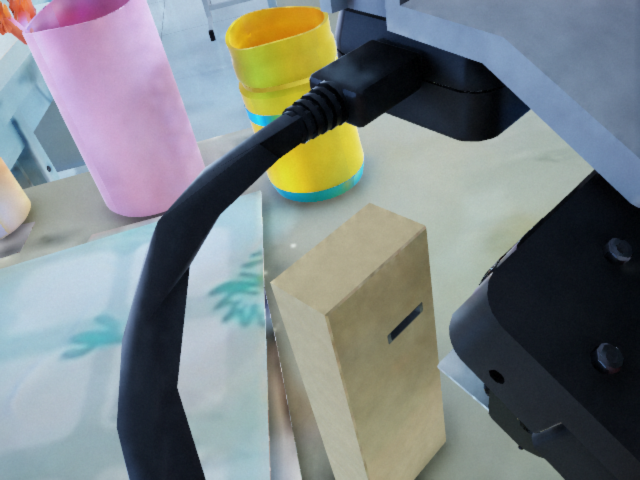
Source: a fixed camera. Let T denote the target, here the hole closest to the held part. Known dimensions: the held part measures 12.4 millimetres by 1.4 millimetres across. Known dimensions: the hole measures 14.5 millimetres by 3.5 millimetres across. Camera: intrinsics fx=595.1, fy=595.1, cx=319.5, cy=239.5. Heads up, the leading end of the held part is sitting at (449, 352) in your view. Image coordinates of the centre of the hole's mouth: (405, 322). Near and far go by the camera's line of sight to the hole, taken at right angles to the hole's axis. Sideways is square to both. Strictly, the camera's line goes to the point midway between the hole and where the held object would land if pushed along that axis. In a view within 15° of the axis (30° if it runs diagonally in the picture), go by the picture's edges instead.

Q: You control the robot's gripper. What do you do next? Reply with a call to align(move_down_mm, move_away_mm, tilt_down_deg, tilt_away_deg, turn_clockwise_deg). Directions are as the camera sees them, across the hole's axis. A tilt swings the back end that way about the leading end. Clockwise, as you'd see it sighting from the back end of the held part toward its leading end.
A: align(-1.5, -5.7, -12, -15, 5)
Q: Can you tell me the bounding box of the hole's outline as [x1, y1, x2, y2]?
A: [390, 305, 420, 341]
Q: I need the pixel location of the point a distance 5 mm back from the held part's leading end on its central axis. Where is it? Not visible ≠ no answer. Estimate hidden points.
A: (462, 363)
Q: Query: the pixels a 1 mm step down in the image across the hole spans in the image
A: 3.2
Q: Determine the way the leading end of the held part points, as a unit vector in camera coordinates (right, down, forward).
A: [-0.70, -0.59, 0.40]
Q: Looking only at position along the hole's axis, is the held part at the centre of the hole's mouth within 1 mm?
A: No
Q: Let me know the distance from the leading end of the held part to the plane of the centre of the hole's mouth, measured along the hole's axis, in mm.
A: 15.0
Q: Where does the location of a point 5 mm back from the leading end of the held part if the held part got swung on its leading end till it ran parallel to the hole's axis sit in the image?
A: (463, 360)
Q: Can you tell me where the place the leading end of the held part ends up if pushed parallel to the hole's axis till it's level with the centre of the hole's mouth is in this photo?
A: (410, 331)
